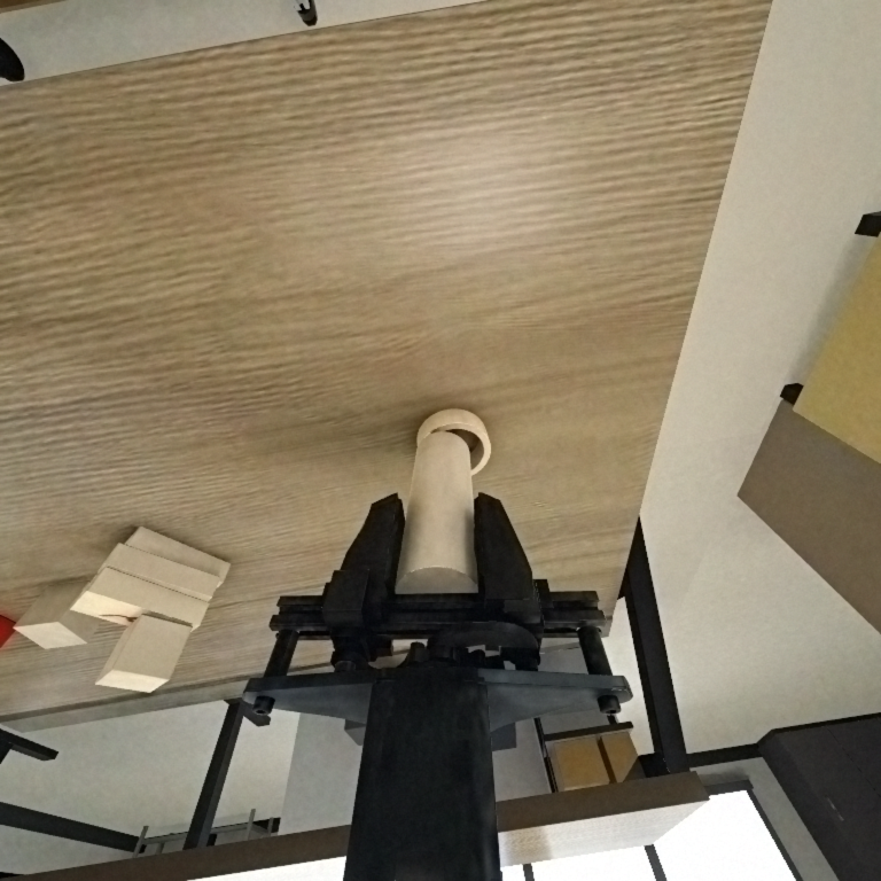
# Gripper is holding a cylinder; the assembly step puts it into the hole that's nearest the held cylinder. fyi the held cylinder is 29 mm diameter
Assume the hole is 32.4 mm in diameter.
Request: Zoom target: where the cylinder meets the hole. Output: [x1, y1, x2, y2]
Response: [290, 350, 570, 630]
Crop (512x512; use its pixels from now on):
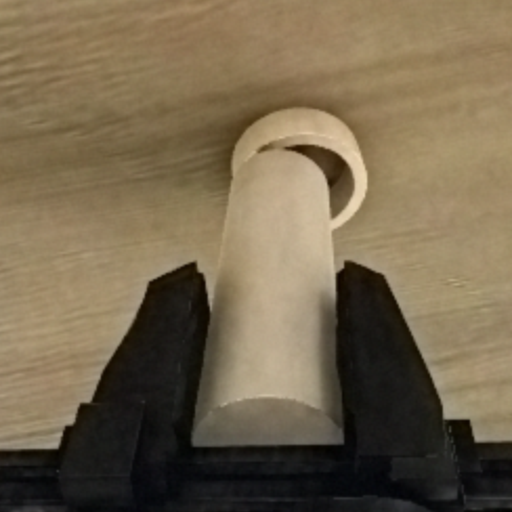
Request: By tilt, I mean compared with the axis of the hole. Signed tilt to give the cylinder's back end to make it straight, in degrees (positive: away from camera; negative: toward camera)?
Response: +7°
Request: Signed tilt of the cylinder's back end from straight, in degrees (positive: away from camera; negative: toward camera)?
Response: -7°
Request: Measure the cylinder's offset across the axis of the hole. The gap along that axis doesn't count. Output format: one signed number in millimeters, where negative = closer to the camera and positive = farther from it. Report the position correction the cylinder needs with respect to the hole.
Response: 3
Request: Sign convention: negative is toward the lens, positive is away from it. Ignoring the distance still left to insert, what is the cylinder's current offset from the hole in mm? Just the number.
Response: -3
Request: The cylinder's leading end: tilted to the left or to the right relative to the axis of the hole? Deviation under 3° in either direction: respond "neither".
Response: Right
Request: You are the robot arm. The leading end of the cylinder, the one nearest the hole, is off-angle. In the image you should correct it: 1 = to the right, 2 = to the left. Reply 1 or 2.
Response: 2
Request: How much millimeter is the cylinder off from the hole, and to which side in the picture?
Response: 6 mm to the left
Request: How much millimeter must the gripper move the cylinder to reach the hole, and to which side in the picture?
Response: 6 mm to the right
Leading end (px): (279, 192)
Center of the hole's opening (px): (300, 189)
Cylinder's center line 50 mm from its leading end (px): (274, 304)
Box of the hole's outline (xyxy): [246, 145, 353, 229]
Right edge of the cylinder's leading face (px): (328, 186)
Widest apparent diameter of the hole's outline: 108 px
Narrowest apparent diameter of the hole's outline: 84 px
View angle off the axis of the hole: 39°
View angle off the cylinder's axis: 32°
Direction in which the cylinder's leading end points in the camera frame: [0.03, -0.49, 0.87]
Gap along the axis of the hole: 3 mm
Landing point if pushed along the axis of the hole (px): (278, 185)
